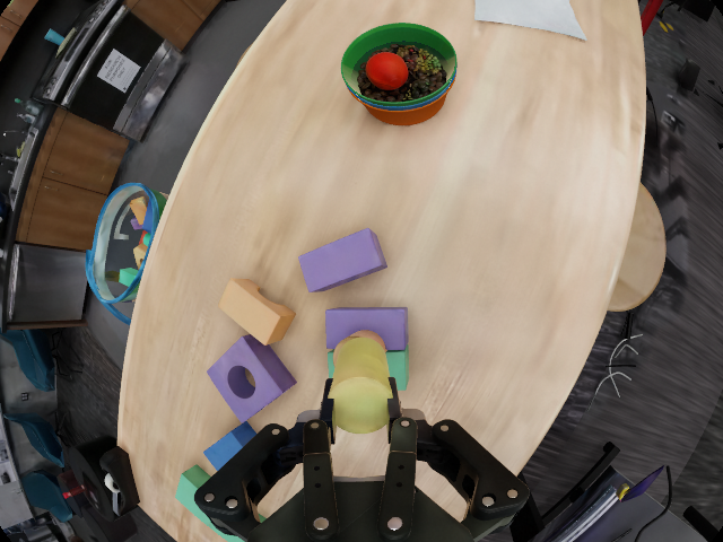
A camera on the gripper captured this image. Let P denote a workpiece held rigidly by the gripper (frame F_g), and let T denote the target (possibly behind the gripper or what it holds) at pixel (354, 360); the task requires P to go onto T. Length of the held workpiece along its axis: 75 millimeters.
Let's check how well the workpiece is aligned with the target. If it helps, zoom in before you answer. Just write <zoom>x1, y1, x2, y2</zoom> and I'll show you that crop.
<zoom>260, 300, 410, 450</zoom>
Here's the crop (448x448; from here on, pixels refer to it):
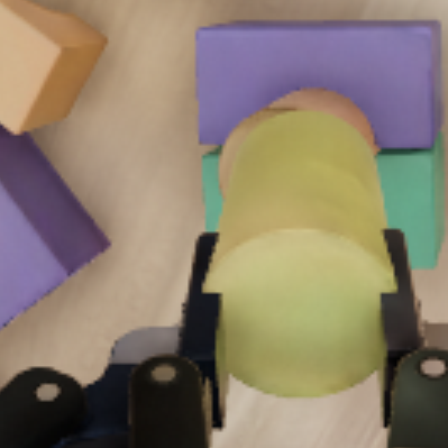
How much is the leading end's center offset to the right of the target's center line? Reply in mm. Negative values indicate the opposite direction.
7.5
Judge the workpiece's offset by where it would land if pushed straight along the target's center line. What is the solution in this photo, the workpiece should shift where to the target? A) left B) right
A
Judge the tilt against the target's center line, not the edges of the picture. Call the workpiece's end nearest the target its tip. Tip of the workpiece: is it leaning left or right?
Left.
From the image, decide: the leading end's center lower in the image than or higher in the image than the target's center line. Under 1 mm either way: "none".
Higher
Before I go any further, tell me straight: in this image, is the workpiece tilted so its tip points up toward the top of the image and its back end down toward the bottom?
Yes
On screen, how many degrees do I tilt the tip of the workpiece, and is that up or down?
8°, down
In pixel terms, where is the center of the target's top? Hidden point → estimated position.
[283, 178]
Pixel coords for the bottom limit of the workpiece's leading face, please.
[304, 242]
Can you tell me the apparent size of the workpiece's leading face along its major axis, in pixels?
145
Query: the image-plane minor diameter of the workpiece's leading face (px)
132
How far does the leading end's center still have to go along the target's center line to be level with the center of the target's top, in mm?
Unclear from this far: roughly 0 to 26 mm. A closer look would settle it.
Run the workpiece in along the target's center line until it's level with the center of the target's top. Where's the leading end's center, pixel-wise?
[310, 171]
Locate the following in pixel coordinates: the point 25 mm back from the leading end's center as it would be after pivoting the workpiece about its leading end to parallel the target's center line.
[281, 201]
